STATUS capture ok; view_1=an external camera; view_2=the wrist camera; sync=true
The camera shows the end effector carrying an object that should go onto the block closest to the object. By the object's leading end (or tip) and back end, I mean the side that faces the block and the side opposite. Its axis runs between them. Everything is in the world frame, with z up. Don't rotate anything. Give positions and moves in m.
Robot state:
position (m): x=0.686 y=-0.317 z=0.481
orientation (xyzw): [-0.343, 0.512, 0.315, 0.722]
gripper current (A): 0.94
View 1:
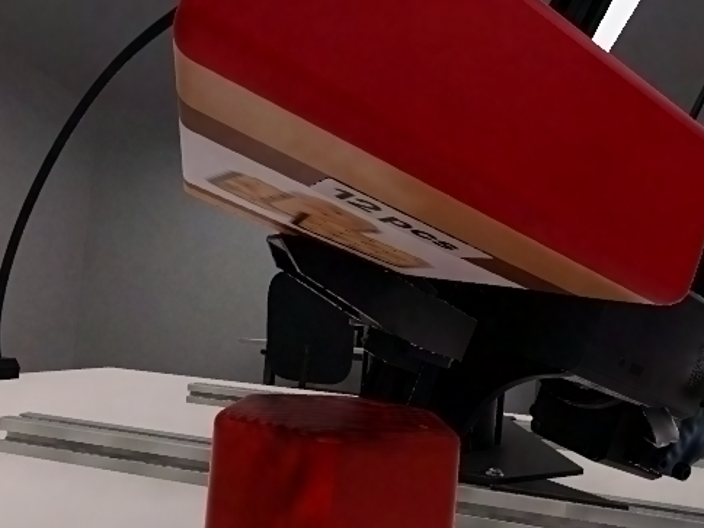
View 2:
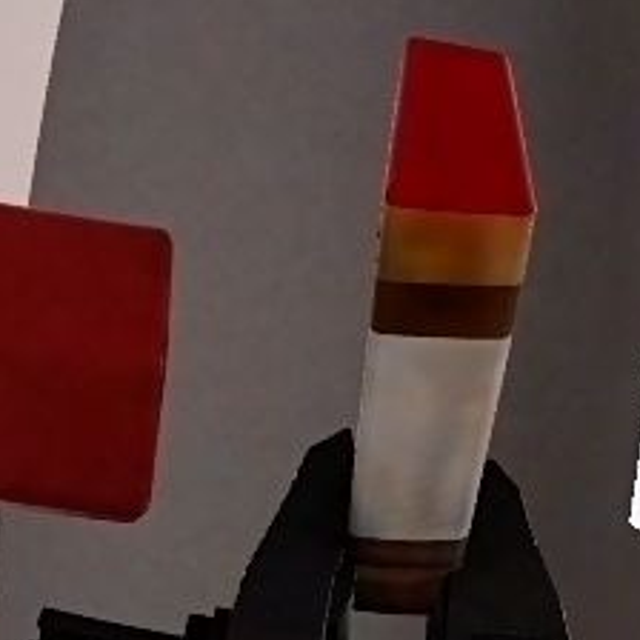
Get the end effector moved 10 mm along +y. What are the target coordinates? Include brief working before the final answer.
Now at x=0.686 y=-0.317 z=0.481
Move by x=0.000 y=0.010 z=0.000
x: 0.686 + 0.000 = 0.686
y: -0.317 + 0.010 = -0.307
z: 0.481 + 0.000 = 0.481
Answer: x=0.686 y=-0.307 z=0.481
